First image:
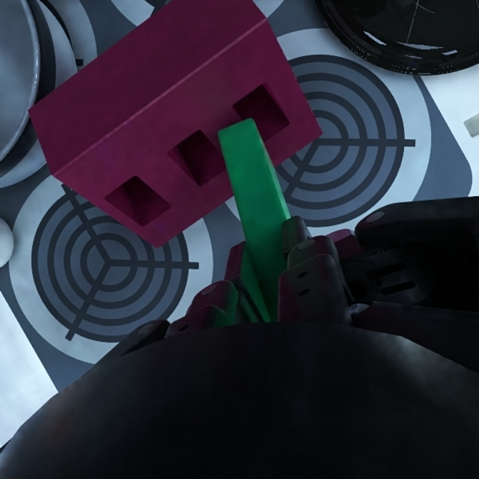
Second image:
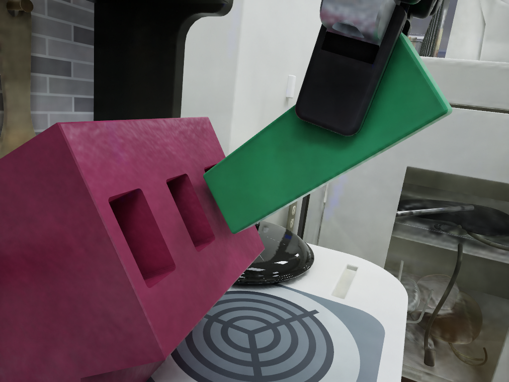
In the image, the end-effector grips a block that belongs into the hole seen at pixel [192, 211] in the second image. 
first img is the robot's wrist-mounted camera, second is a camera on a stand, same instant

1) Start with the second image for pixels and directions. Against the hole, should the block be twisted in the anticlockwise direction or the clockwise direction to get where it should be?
anticlockwise

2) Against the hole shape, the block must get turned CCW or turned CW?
CCW

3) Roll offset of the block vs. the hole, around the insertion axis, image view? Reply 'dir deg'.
cw 7.1

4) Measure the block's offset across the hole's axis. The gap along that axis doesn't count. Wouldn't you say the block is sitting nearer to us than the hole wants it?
No

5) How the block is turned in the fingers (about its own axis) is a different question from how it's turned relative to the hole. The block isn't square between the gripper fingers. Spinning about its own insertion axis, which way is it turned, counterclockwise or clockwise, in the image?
clockwise

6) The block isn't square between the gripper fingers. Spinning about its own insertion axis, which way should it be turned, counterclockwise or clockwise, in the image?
counterclockwise

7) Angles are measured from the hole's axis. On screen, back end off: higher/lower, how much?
Higher, 9.0°

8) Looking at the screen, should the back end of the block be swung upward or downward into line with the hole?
downward

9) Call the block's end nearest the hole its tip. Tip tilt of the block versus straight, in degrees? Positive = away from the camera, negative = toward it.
+11.3°
